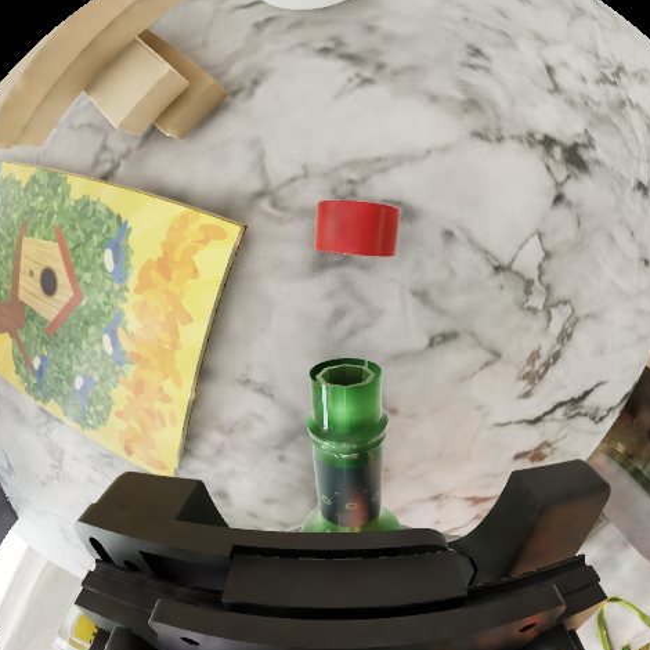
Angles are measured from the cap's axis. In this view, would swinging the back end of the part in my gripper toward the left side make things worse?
No
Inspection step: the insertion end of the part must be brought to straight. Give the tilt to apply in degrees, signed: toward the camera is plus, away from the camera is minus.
3.7°
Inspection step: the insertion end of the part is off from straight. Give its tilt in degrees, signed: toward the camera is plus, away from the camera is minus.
-3.7°
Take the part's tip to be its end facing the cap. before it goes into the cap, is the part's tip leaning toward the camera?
no
